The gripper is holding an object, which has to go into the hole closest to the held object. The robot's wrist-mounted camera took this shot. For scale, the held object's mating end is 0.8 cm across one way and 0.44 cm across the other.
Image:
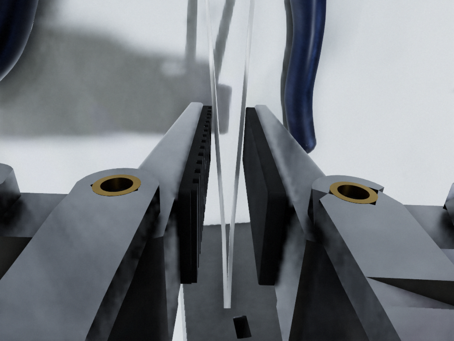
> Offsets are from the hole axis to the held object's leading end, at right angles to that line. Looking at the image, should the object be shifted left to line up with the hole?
No

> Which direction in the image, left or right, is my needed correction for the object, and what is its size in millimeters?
Right, 6.5 mm

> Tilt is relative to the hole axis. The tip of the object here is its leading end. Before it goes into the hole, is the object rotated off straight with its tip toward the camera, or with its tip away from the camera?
It's rotated with its tip toward the camera.

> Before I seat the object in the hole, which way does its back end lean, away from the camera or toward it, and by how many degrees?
Away from the camera, by 19 degrees.

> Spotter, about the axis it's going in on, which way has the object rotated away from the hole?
Clockwise

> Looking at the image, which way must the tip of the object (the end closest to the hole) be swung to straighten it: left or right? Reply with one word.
left

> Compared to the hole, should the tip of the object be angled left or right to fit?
Left.

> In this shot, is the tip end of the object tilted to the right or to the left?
It's tilted to the right.

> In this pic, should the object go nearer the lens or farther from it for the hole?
Nearer

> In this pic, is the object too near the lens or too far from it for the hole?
Too far

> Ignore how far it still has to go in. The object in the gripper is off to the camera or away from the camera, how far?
Away from the camera, 6.5 mm.
